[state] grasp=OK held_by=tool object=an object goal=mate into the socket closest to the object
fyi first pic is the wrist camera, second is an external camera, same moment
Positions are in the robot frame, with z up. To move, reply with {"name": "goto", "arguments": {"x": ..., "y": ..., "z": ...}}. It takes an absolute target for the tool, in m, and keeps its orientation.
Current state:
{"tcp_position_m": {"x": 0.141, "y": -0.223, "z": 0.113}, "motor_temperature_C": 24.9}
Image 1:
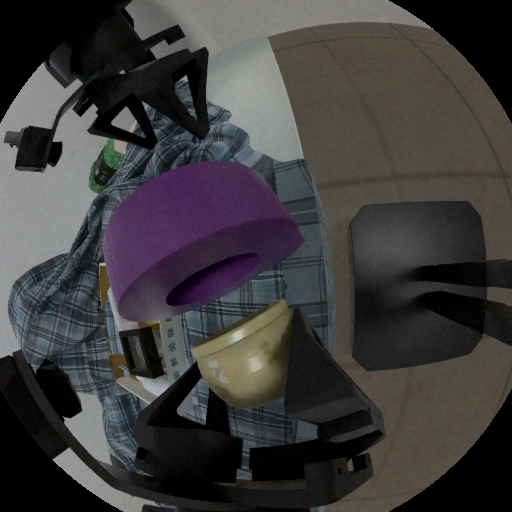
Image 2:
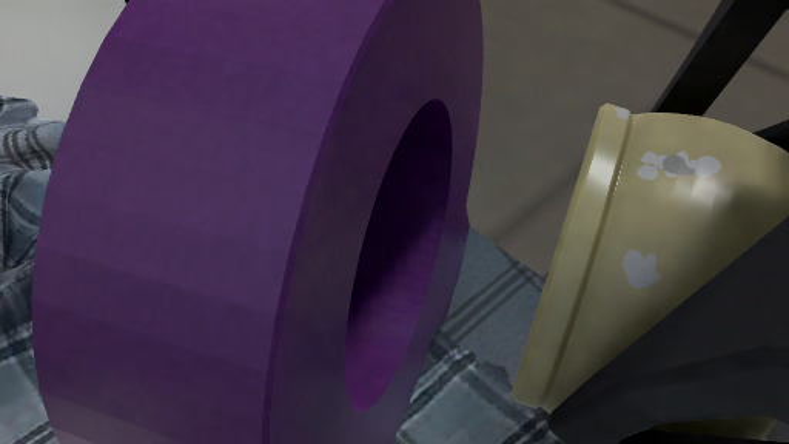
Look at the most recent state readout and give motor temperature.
24.9 C

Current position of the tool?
{"x": 0.141, "y": -0.223, "z": 0.113}
